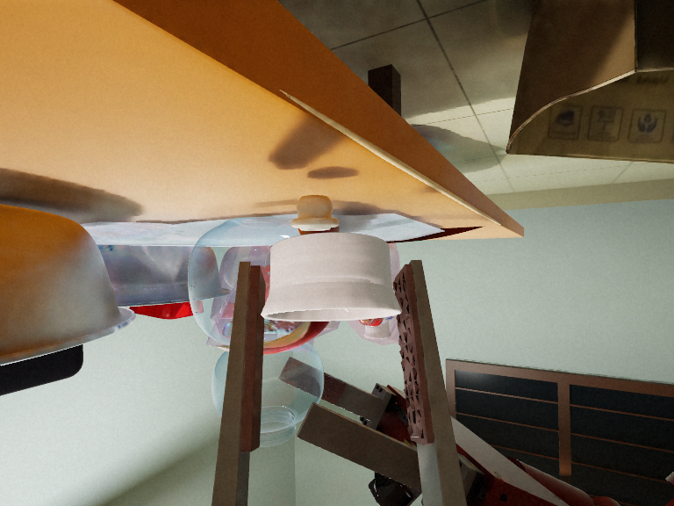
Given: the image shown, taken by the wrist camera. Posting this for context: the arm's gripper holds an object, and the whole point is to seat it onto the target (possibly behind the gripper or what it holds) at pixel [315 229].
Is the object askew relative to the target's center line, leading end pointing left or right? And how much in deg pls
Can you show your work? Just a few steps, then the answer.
Leading end at [330, 249]
20 mm back along its center line: [331, 306]
If it were straight, that would be at [331, 306]
The difference has a component of 0.3 px right
At about 2.88 px/mm, that's 0.3 / 2.88 = 0.1 mm
Its rear end leans asin(0.1 / 20) = 0° that way
Answer: 0 degrees
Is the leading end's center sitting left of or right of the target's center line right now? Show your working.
Leading end at [330, 249], target at [315, 229]
Gap along the axis ≈ 7.2 mm
Pushed straight on, it lands at [329, 229]
Its miss has a component of 14.8 px right
Scale that way ≈ 2.81 px/mm
Offset = 14.8 / 2.81 = 5.3 mm
Answer: right
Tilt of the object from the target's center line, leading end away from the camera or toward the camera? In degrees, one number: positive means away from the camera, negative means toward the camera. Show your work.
If it were straight, the object would be seen about 89° from end-on
It's seen about 75° from end-on
Its rear end leans 89 - 75 = 14° toward the camera, so its leading end points away from the camera
Answer: 14
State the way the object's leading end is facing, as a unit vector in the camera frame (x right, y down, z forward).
[-0.03, -0.97, 0.25]
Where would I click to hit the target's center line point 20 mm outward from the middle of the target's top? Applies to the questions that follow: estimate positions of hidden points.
[315, 285]
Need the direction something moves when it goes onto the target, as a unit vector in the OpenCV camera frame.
[-0.02, -1.00, 0.01]
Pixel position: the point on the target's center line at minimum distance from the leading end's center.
[315, 250]
